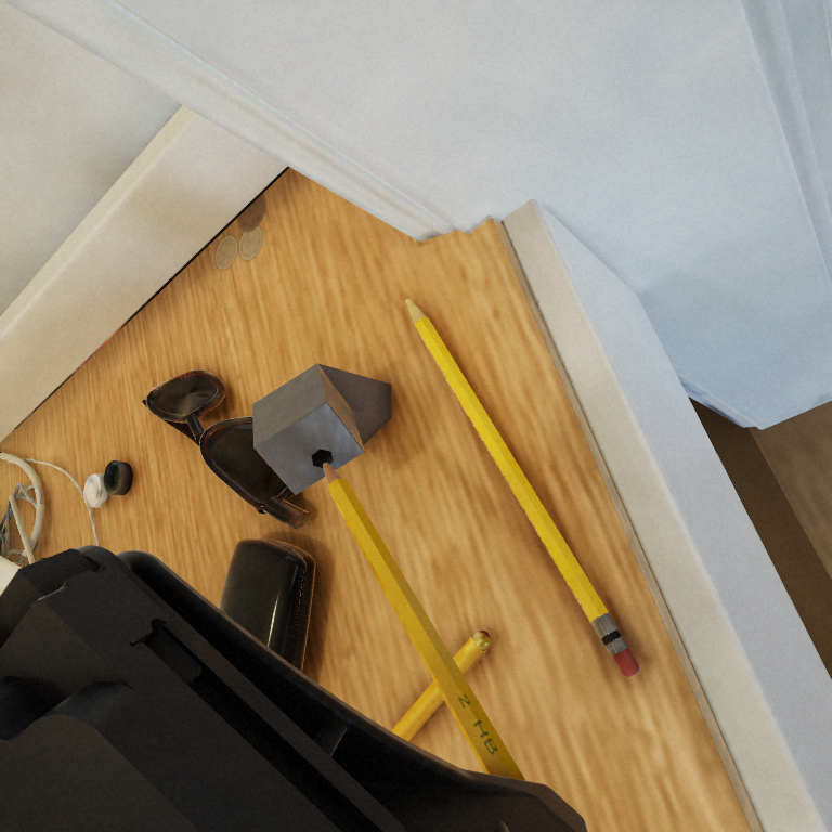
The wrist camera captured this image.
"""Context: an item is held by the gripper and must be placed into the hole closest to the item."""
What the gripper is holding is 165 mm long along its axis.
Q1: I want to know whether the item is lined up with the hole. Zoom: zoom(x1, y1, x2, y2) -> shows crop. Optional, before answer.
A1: zoom(270, 420, 380, 530)
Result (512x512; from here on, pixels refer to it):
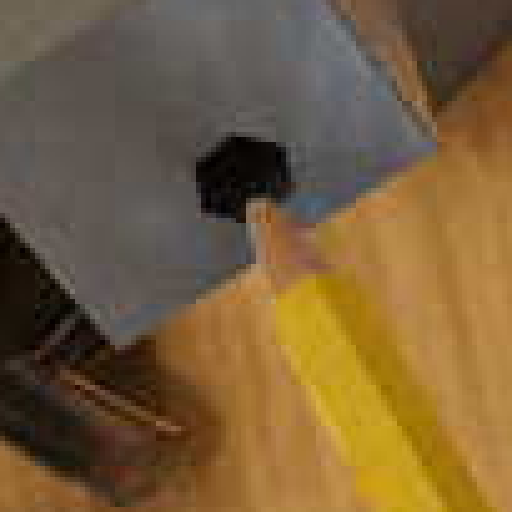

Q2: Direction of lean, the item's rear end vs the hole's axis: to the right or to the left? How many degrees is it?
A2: right, 12°

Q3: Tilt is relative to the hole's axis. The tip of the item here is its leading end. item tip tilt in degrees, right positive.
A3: -12

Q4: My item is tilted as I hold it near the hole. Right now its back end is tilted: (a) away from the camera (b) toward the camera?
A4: a

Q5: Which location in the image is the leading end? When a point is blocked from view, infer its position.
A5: [250, 193]

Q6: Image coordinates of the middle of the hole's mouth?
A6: [243, 179]

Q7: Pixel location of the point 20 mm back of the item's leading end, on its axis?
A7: [342, 354]

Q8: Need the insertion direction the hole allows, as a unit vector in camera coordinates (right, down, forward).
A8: [-0.23, -0.46, 0.86]

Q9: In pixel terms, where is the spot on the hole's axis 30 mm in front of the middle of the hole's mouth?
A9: [287, 396]

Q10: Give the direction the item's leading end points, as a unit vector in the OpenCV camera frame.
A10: [-0.44, -0.54, 0.71]

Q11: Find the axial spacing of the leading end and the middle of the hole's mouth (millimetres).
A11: 2 mm

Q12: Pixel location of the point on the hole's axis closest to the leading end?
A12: [246, 193]

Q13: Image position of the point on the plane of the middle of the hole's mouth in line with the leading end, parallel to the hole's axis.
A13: [247, 179]
